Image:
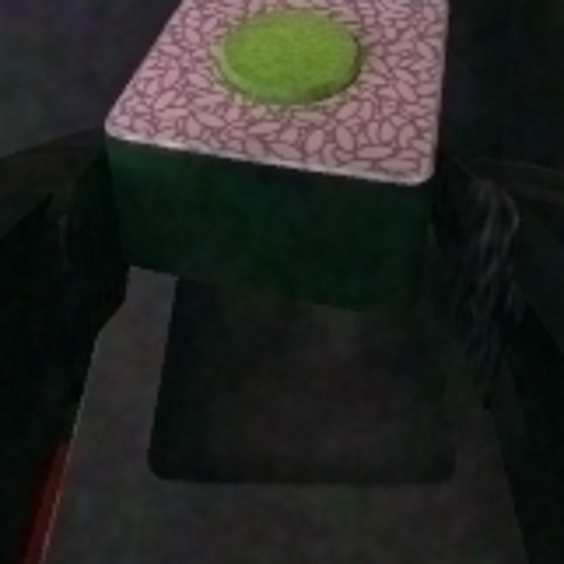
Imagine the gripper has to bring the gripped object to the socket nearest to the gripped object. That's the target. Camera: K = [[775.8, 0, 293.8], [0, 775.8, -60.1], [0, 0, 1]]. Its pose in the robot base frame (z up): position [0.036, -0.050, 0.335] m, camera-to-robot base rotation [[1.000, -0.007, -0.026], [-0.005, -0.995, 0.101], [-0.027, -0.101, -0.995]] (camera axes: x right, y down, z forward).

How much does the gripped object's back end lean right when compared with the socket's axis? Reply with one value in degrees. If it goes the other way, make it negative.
1
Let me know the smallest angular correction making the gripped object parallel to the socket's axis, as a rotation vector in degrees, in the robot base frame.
[1, 0, 1]
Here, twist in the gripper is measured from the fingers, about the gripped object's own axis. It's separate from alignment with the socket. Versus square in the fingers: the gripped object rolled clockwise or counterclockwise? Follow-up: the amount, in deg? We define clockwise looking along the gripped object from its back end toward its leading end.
Clockwise, 12 deg
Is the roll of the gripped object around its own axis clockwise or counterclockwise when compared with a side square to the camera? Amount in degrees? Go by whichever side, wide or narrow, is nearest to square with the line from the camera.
Clockwise, 12 deg
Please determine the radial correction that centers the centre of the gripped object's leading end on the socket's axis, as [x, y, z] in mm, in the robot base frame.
[0.6, -1.8, 2.7]
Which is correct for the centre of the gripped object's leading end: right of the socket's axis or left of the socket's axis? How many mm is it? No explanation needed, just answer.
Left, 0.5 mm
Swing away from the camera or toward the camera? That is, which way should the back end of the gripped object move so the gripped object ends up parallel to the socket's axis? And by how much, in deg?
Toward, 1 deg
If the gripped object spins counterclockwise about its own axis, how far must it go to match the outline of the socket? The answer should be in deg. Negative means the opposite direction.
11
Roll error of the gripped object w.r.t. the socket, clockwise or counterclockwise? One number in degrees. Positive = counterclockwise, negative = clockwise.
-11
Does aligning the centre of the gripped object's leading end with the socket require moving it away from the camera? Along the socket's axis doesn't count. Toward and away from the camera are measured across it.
No
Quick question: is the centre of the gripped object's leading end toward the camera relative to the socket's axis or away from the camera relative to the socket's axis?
Away
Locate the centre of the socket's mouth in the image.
(302, 334)
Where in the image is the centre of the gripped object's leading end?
(295, 180)
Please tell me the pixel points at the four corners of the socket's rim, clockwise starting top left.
(186, 224), (420, 224), (462, 485), (142, 484)
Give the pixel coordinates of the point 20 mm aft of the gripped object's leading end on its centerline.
(295, 64)
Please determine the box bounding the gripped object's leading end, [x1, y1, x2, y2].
[114, 80, 438, 327]
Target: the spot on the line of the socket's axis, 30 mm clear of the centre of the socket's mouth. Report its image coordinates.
(299, 192)
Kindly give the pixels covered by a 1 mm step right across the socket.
6.5
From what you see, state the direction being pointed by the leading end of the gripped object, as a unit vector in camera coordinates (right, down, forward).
[0.01, 0.89, 0.47]
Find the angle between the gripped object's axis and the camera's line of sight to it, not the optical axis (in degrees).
45 deg
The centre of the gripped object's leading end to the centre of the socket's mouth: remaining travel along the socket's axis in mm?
28.8 mm
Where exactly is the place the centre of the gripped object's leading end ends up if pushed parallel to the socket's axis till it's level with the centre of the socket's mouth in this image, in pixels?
(299, 315)
